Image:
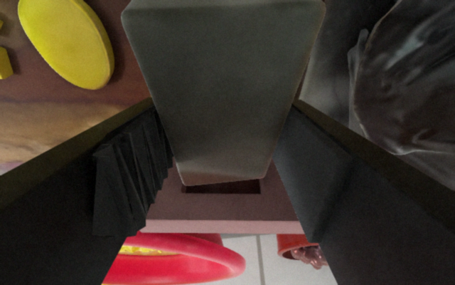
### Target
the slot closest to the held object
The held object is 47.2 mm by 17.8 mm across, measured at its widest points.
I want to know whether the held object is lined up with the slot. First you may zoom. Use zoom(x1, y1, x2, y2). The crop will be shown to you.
zoom(110, 0, 370, 260)
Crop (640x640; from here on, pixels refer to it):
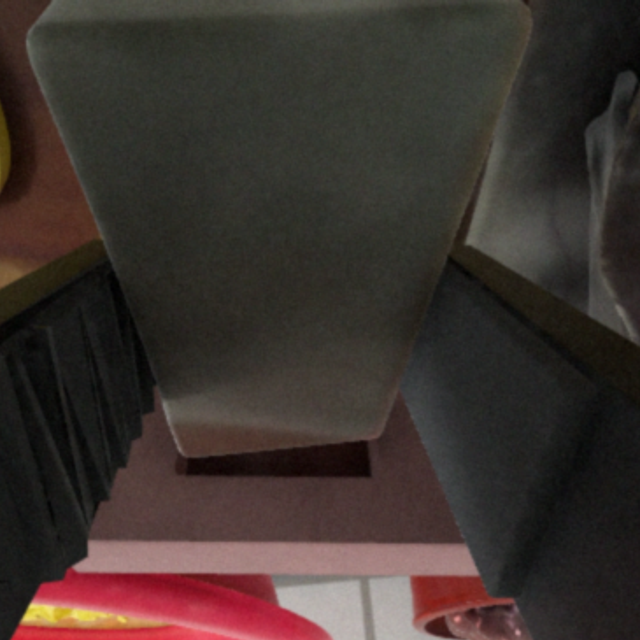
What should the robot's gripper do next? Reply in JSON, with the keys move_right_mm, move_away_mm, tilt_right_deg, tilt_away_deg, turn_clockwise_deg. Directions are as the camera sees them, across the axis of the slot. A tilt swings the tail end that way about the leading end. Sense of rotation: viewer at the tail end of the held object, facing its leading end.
{"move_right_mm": -0.1, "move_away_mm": -3.1, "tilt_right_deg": 0, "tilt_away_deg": 4, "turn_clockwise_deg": 7}
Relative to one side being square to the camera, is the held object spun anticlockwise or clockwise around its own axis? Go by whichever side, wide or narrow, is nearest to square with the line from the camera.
Anticlockwise
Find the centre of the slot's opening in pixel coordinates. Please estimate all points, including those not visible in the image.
(278, 439)
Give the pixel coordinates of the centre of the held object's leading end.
(278, 418)
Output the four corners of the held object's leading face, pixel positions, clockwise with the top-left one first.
(183, 396), (363, 380), (379, 441), (181, 461)
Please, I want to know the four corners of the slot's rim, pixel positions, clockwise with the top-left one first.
(186, 406), (372, 408), (382, 477), (172, 475)
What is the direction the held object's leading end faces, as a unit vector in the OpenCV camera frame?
[-0.02, 0.63, 0.78]
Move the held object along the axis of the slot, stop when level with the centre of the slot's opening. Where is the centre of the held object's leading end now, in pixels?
(278, 429)
